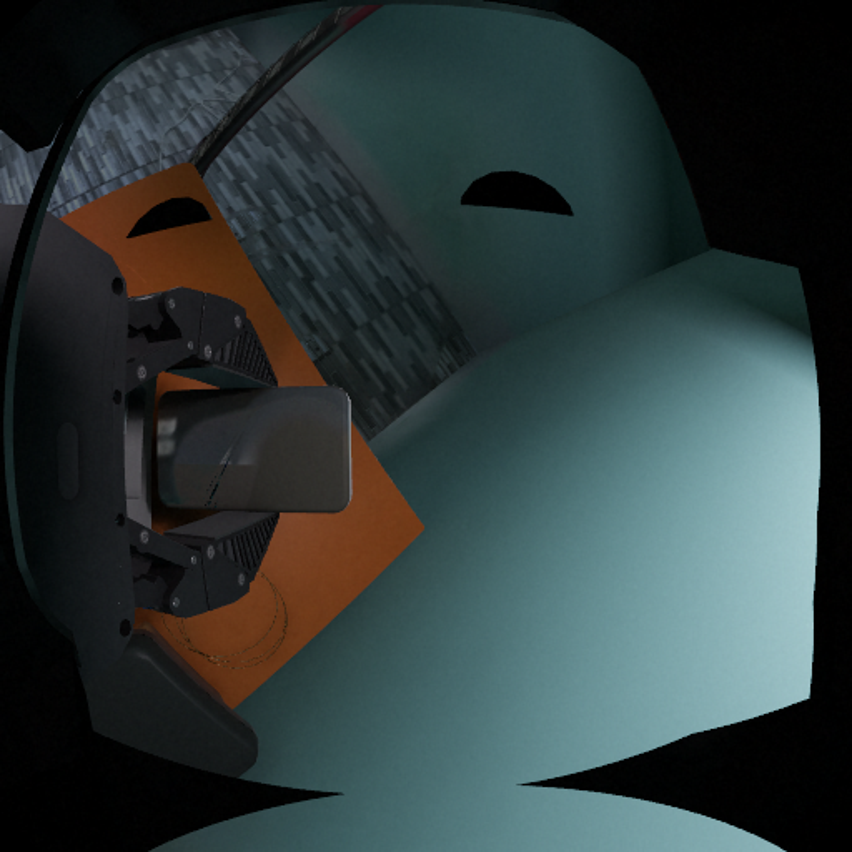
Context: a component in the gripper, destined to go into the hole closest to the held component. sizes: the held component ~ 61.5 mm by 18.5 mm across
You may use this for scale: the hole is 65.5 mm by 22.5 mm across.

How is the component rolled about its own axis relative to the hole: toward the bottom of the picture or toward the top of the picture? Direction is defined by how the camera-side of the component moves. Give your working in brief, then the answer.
Across its leading end, its midline runs from (164,398) to (165,499)
Matched to the hole, that would run from (167,399) to (162,499)
So it's rolled about 7° toward the bottom of the picture
=> Down

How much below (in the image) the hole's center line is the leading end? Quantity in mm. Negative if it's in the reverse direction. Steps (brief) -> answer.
Leading end at (163,449), hole at (134,440)
Gap along the axis ≈ 21.1 mm
Pushed straight in, it lands at (131,448)
Its miss has a component of 8.5 px toward the bottom of the picture
Scale that way ≈ 1.8 px/mm
Offset = 8.5 / 1.8 = 4.7 mm
=> 4.7

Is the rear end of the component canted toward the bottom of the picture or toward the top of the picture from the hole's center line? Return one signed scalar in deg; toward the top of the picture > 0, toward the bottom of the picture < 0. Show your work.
Leading end at (163,449)
50 mm back along its center line: (244,449)
If it were straight, that would be at (248,449)
The difference has a component of 0.2 px toward the bottom of the picture
At about 1.93 px/mm, that's 0.2 / 1.93 = 0.1 mm
Its rear end leans asin(0.1 / 50) = 0° that way
=> 0

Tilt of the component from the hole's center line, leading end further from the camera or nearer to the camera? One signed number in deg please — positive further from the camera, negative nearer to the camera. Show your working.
If it were straight, the component would be seen about 67° from end-on
It's seen about 58° from end-on
Its rear end leans 67 - 58 = 9° nearer to the camera, so its leading end points further from the camera
=> 9

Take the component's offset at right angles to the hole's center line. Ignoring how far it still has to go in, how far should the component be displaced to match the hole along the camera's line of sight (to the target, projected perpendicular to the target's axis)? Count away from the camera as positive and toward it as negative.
+3.3 mm

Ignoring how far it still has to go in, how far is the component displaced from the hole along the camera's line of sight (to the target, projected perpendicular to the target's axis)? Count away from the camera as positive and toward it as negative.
-3.3 mm
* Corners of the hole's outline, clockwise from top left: (131,378), (146,388), (141,499), (123,498)
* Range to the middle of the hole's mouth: 24.3 cm
